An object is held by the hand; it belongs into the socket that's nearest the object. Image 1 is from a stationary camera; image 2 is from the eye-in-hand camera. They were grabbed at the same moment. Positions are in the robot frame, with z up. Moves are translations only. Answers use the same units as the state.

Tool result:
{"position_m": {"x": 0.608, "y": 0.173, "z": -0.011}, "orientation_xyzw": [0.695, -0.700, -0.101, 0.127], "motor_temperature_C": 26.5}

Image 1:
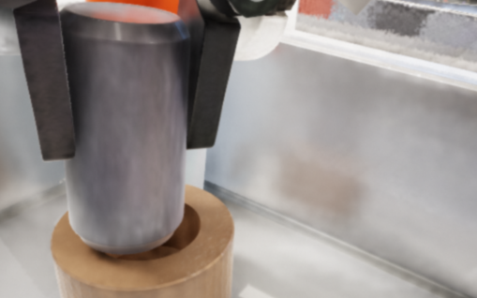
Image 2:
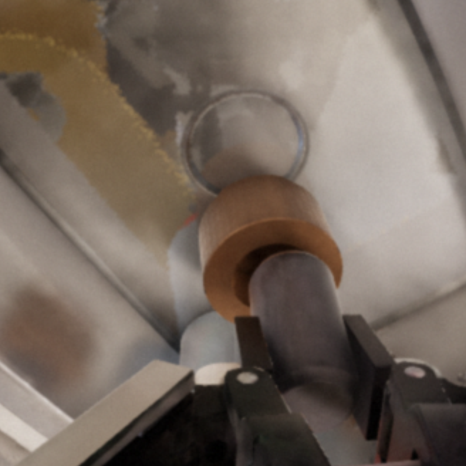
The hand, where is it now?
{"x": 0.608, "y": 0.173, "z": -0.011}
